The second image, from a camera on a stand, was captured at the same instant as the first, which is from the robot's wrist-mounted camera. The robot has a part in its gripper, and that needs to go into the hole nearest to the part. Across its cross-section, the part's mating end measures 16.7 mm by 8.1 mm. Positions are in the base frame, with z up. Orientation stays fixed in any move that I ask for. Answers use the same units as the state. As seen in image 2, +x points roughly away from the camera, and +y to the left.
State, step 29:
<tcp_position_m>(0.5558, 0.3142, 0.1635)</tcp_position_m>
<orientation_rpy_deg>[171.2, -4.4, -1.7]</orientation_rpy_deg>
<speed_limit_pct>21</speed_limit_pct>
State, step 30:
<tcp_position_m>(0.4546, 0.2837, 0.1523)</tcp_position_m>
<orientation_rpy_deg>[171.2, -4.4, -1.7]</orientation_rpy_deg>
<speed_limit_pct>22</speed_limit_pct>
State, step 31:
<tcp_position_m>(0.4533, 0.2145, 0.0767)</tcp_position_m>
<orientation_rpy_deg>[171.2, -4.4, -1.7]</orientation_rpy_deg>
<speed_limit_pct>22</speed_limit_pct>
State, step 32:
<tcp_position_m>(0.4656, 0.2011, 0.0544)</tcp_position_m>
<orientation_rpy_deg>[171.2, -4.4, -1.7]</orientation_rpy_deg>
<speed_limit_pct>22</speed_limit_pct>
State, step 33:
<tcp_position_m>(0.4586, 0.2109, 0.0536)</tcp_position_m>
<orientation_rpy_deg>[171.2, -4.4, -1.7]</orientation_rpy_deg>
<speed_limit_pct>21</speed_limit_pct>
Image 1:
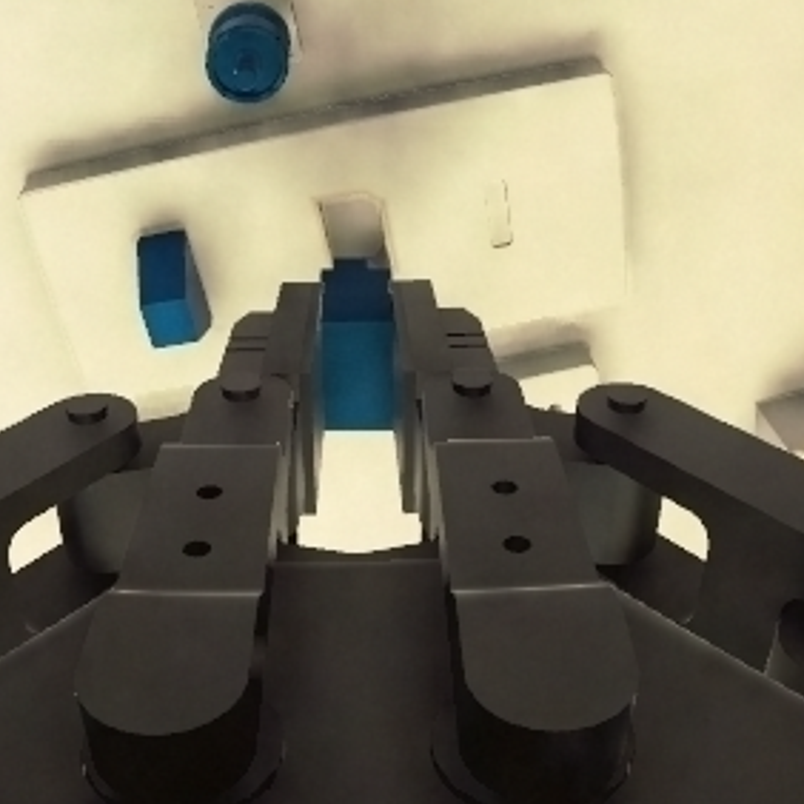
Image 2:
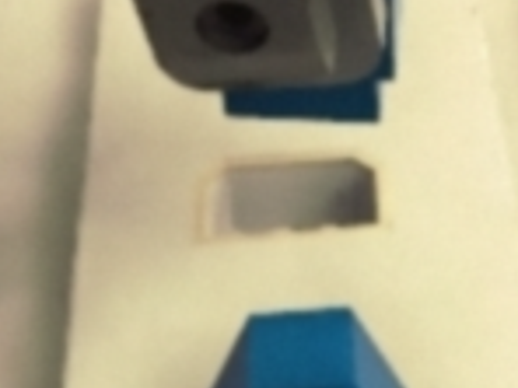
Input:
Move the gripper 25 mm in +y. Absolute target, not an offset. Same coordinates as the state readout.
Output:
(0.4586, 0.2359, 0.0536)
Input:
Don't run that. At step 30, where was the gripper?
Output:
(0.4546, 0.2837, 0.1523)
